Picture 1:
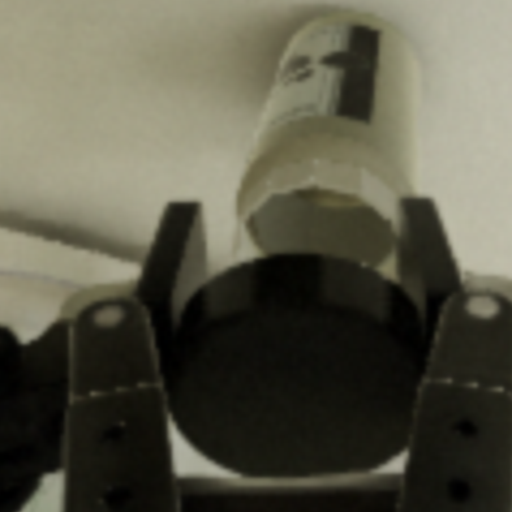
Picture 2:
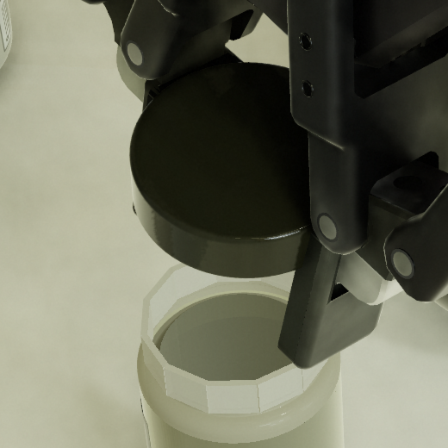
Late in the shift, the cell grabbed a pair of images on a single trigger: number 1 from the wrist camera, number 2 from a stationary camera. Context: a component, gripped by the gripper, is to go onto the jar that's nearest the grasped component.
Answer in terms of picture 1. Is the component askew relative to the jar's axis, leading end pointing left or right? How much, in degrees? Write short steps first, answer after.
Leading end at [300, 348]
10 mm back along its center line: [300, 394]
If it were straight, that would be at [293, 393]
The difference has a component of 7.4 px right
At about 6.05 px/mm, that's 7.4 / 6.05 = 1.2 mm
Its back end leans asin(1.2 / 10) = 7° that way, so its leading end points left
=> left, 7°

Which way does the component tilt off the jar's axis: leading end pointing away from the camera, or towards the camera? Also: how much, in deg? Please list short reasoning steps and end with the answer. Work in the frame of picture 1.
If it were straight, the component would be seen about 46° from end-on
It's seen about 48° from end-on
Its back end leans 48 - 46 = 2° away from the camera, so its leading end points towards the camera
=> towards, 2°

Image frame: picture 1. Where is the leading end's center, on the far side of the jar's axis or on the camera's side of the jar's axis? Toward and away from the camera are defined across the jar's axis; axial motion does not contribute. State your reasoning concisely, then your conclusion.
Picture 1: leading end at [300, 348], jar at [319, 255]
Picture 2: leading end at [247, 187], jar at [234, 315]
Let g be the gap along the axis, d the offset away from picture 1's camera, and s the offset to the right in picture 1
s ≈ -0.6 mm
In picture 1 it looks 16.3 mm out along the axis: 0.64 g + 0.77 d = 16.3
In picture 2 it looks 24.3 mm out along the axis: 0.68 g - 0.34 d - 0.65 s = 24.3
Solving: g = 32.3 mm, d = -5.7 mm
=> camera's side
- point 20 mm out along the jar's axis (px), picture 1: [308, 322]
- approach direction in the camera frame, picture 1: [0.12, -0.48, 0.87]
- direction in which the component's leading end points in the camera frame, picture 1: [0.00, -0.51, 0.86]
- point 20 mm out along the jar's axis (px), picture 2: [227, 246]
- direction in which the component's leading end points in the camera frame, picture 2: [0.01, 0.58, 0.81]
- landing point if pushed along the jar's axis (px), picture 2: [257, 301]
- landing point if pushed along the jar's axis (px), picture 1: [320, 234]

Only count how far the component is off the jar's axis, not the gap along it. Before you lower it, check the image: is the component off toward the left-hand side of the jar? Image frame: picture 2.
No

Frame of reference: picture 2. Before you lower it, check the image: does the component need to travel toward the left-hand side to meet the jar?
Yes

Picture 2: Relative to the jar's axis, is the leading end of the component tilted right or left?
left
